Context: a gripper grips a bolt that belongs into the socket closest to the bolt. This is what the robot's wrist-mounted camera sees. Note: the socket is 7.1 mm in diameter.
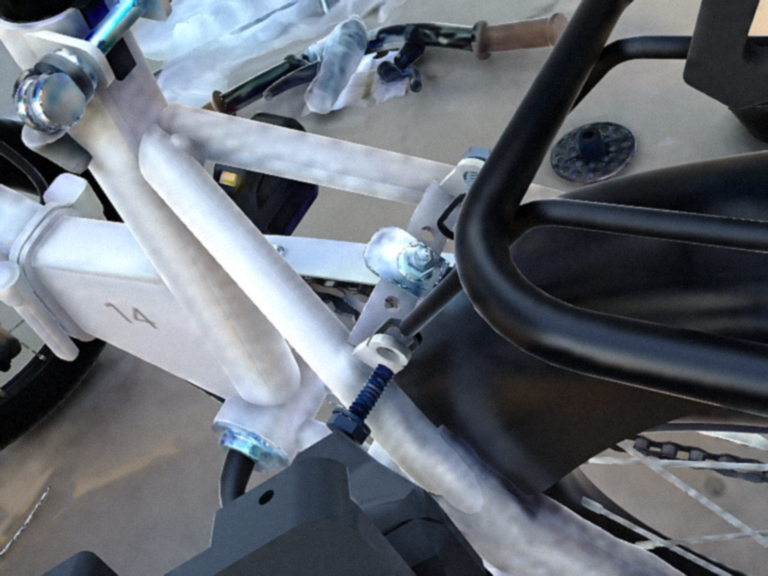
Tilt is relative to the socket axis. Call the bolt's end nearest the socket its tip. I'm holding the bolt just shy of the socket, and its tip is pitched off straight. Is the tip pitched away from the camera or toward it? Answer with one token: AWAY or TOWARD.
TOWARD

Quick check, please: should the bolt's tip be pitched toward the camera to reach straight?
No

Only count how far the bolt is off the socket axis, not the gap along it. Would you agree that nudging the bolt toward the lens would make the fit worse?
No

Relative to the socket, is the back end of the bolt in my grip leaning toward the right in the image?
No

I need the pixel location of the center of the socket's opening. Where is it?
(387, 354)

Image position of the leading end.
(386, 370)

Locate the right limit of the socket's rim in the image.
(399, 360)

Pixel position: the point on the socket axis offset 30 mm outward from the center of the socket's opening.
(340, 448)

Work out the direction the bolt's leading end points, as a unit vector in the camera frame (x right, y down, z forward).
[0.53, -0.75, 0.40]

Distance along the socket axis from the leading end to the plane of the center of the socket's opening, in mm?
3.7 mm

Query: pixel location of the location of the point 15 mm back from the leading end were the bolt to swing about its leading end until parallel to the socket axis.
(363, 416)

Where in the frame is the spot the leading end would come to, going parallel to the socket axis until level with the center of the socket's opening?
(391, 359)
